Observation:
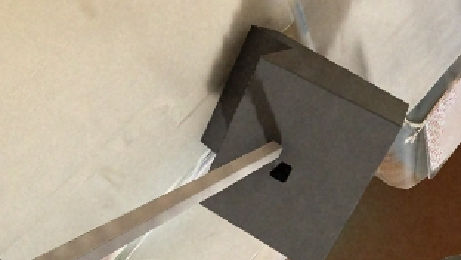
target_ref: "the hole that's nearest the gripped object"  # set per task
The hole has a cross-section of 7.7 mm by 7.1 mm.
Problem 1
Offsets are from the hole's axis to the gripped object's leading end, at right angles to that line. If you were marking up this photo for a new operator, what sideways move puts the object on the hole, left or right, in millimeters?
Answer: Right, 1.8 mm
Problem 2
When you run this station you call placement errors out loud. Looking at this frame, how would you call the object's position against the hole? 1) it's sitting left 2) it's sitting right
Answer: 1
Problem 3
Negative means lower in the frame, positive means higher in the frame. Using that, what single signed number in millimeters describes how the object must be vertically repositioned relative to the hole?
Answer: -9.1 mm
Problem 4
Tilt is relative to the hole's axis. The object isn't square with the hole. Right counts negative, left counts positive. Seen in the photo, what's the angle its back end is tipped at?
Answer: 5°
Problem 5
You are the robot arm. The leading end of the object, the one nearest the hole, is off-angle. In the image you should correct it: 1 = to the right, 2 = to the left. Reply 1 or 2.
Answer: 2
